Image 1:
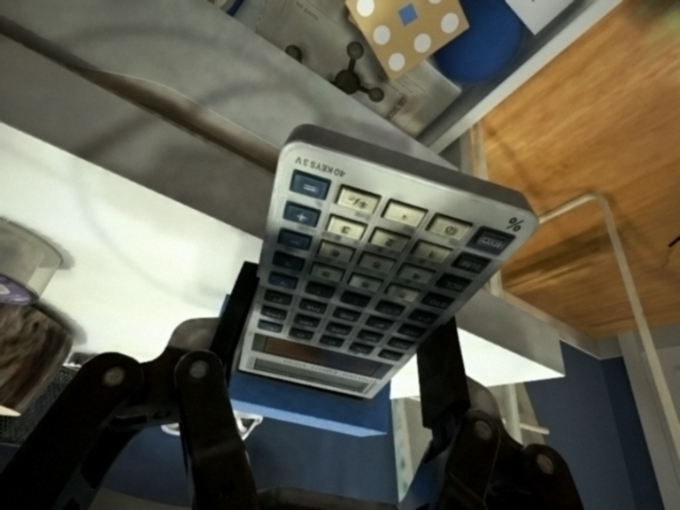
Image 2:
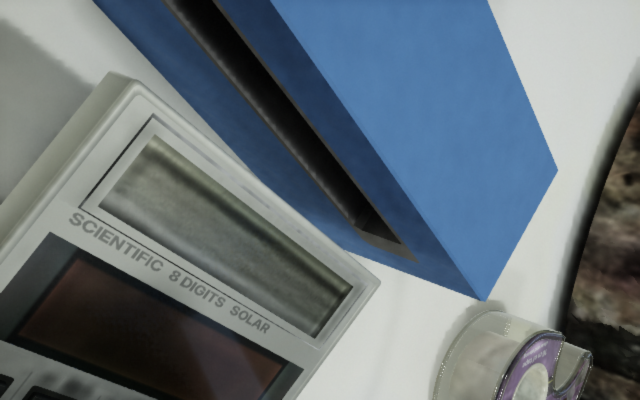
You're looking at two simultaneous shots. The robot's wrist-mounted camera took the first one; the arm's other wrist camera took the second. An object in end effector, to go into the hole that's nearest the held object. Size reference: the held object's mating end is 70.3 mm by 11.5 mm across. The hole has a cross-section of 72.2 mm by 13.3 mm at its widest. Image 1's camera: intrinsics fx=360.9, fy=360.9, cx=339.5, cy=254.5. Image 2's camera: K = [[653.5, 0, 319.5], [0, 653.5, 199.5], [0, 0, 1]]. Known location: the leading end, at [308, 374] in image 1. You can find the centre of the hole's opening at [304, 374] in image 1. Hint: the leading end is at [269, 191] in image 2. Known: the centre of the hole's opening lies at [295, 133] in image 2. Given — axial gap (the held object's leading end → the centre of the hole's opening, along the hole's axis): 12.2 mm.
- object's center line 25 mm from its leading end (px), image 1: [320, 353]
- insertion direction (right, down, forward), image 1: [-0.36, 0.45, 0.82]
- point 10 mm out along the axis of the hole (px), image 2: [265, 175]
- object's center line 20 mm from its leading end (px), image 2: [200, 280]
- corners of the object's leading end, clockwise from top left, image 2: [108, 60], [137, 78], [383, 282], [350, 259]
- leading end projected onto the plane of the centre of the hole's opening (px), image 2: [306, 138]
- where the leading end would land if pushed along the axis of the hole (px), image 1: [302, 378]
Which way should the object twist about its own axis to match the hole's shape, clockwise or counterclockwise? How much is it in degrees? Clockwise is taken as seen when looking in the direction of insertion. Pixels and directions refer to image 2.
1° counterclockwise
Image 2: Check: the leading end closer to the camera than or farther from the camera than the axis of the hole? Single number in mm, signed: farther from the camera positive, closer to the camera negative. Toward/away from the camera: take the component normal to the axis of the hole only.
-1
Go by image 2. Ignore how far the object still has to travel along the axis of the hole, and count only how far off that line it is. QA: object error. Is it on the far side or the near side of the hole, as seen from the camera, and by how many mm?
Near side, 1 mm
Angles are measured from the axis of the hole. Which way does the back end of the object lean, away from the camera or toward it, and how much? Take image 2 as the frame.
Away from the camera, 12 degrees.
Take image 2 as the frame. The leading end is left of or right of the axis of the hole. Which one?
right
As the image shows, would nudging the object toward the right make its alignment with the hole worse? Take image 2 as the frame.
Yes
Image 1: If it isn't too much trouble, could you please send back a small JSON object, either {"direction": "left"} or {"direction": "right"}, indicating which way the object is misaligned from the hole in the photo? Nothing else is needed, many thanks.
{"direction": "left"}
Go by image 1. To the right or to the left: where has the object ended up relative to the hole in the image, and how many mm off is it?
To the left, 1 mm
